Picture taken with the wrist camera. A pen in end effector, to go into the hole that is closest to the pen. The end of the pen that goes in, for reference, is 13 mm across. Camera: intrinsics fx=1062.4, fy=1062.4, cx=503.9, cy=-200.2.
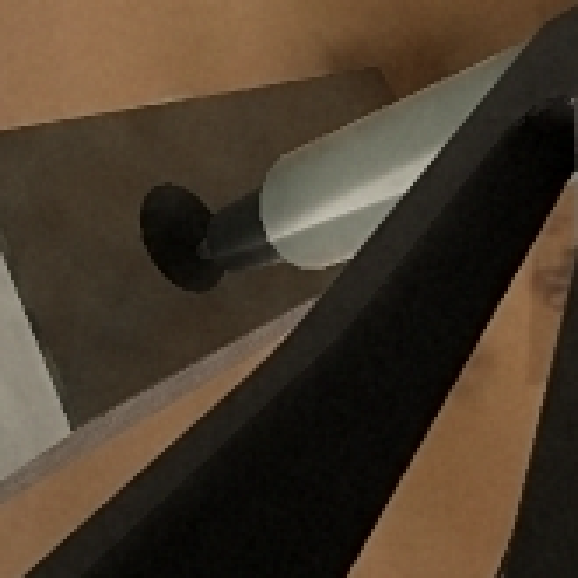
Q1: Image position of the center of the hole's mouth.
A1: (184, 236)

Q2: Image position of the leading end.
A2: (202, 251)

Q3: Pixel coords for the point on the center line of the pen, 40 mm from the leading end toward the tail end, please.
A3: (397, 171)

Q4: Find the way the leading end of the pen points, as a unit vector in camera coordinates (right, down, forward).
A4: [-0.68, 0.45, 0.58]

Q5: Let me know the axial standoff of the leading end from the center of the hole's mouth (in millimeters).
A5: 1.5 mm

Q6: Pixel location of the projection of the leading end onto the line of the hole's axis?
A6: (192, 230)

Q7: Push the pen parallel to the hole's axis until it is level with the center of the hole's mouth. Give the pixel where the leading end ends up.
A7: (193, 256)

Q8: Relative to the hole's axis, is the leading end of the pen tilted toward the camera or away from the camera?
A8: Away

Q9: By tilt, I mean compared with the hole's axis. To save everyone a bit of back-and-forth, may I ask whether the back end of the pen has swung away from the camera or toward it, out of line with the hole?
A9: Toward

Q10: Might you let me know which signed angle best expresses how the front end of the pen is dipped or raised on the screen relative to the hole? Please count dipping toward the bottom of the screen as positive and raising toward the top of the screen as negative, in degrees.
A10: -7°

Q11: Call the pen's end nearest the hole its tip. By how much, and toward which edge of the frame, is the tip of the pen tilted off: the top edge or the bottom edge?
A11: 7° toward the top edge
